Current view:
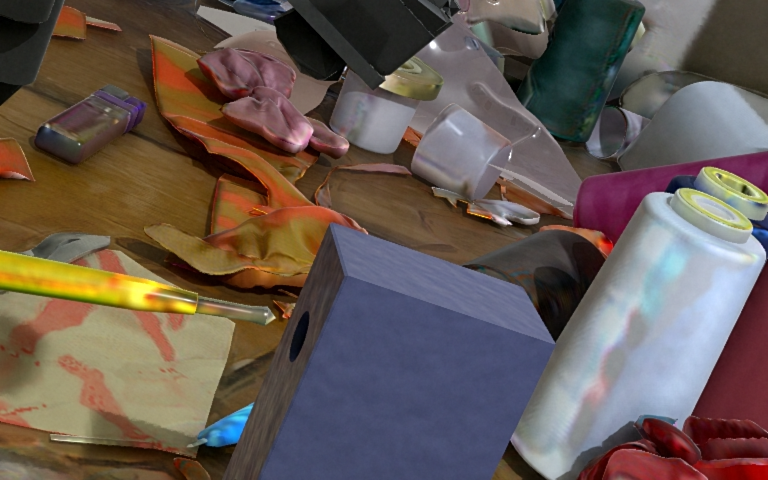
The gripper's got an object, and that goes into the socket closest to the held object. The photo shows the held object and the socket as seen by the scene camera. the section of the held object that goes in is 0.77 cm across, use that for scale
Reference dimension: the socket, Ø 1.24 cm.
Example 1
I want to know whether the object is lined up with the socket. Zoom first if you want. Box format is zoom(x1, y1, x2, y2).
zoom(190, 200, 370, 380)
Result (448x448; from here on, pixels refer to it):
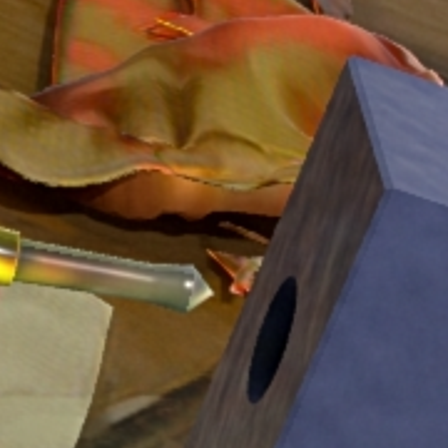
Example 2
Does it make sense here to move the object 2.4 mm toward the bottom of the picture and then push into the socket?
No. Tilt the object's tail end 8 degrees toward the top of the picture and 5 degrees toward the viewer, pivoting on its leading end. Then make that move, and slide it straight in.
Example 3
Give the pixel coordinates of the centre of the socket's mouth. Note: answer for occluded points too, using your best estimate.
x=272, y=340
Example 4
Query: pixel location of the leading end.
x=213, y=294
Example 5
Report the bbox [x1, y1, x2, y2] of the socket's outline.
[247, 275, 297, 404]
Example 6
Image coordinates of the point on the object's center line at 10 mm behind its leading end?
x=106, y=275
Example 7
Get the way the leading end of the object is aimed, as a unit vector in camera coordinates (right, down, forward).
[0.97, 0.18, 0.18]
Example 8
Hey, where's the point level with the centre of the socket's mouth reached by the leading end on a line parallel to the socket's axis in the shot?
x=283, y=316
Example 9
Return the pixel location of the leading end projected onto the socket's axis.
x=202, y=317
